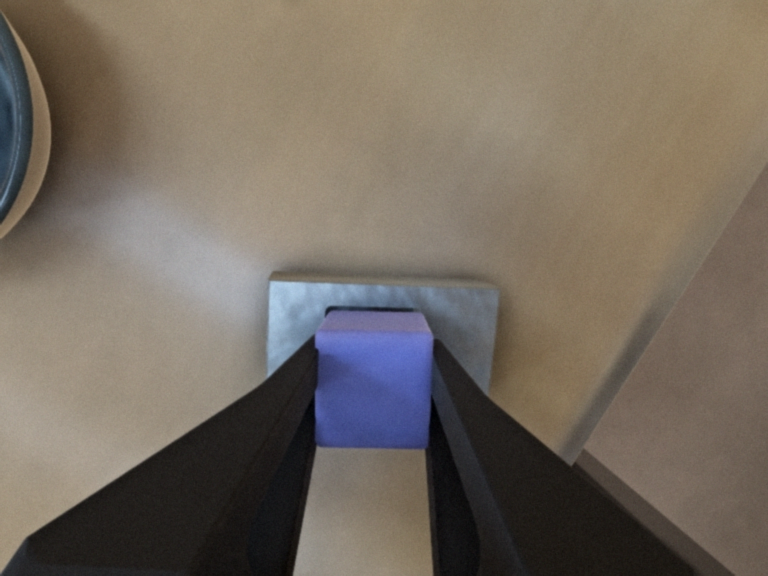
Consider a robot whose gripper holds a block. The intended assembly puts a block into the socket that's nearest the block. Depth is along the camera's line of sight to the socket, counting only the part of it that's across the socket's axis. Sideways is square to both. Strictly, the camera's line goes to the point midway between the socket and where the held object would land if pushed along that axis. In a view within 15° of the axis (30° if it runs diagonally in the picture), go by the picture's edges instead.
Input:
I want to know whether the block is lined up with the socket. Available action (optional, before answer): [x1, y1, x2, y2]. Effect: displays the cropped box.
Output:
[250, 280, 450, 480]
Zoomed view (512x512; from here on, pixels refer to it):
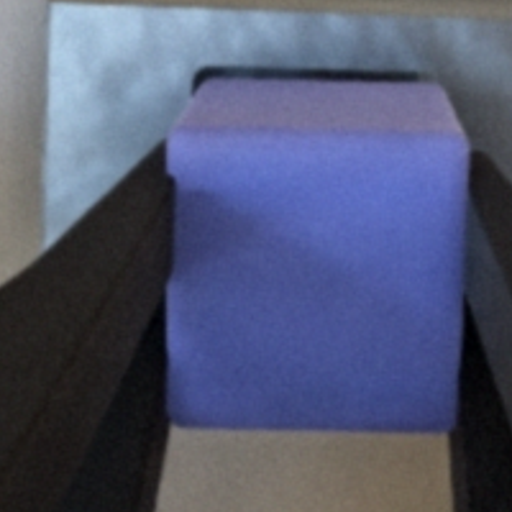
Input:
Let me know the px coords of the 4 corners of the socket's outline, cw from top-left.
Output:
[193, 65], [442, 72], [422, 319], [181, 322]
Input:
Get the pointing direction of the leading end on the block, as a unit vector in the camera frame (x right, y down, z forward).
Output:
[0.00, -0.14, 0.99]
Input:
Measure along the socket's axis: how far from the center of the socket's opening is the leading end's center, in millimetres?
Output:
3 mm
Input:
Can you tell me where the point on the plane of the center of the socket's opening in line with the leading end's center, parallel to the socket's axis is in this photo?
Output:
[316, 194]
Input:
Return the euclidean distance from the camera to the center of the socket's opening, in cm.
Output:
13.3 cm
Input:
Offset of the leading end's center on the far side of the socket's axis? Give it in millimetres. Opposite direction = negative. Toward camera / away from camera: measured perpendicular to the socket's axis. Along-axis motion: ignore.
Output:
0
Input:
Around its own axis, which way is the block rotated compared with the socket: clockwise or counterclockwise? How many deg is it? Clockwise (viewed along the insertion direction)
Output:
Counterclockwise, 2°
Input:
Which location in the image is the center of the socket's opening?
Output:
[312, 197]
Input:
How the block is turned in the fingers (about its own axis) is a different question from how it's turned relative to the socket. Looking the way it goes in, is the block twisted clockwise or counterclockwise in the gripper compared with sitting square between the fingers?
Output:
It's twisted counterclockwise in the gripper.
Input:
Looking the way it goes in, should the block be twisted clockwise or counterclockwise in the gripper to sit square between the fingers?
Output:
It should be twisted clockwise in the gripper.
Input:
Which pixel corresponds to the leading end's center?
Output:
[320, 203]
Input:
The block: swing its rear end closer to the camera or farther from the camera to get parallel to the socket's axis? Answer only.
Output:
Farther
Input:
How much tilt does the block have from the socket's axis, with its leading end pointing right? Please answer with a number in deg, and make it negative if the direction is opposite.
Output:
8
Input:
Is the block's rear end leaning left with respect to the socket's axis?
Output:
Yes
